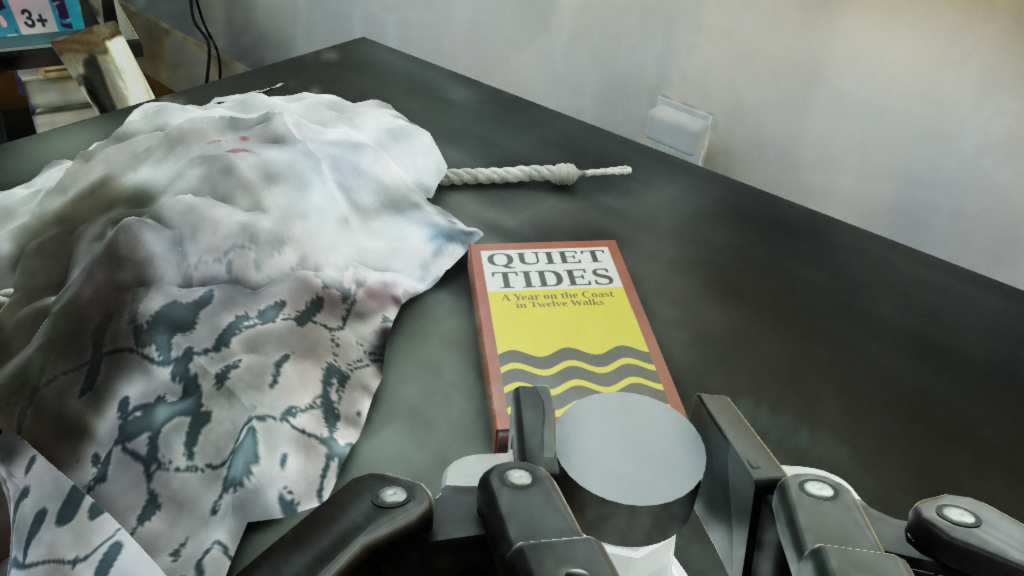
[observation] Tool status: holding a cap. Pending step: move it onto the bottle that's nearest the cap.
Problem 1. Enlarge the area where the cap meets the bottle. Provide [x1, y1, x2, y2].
[500, 326, 750, 576]
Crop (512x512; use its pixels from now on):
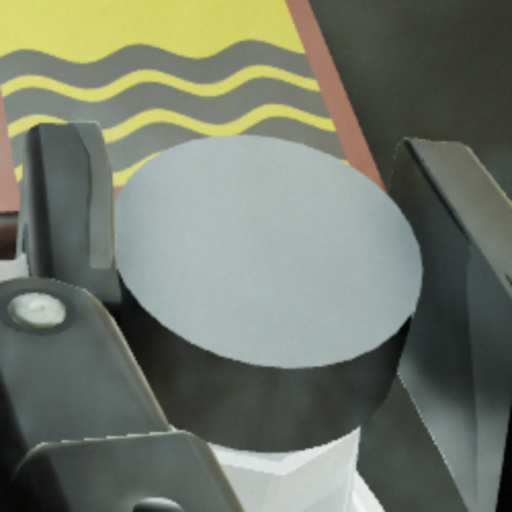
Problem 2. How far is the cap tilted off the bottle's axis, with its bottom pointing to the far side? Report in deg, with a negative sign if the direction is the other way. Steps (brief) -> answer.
If it were straight, the cap would be seen about 42° from end-on
It's seen about 42° from end-on
Its back end leans 42 - 42 = 0°
=> 0
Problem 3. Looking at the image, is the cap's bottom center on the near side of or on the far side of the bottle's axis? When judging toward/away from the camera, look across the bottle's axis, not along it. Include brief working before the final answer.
Bottom at (247, 326), bottle at (242, 367)
Gap along the axis ≈ 1.9 mm
Pushed straight on, it lands at (244, 339)
Its miss has a component of 27.9 px to the far side
Scale that way ≈ 7.88 px/mm
Offset = 27.9 / 7.88 = 3.5 mm
=> Far side
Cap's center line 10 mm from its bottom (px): (261, 256)
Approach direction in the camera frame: [-0.07, 0.80, 0.59]
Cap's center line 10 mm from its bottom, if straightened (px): (263, 257)
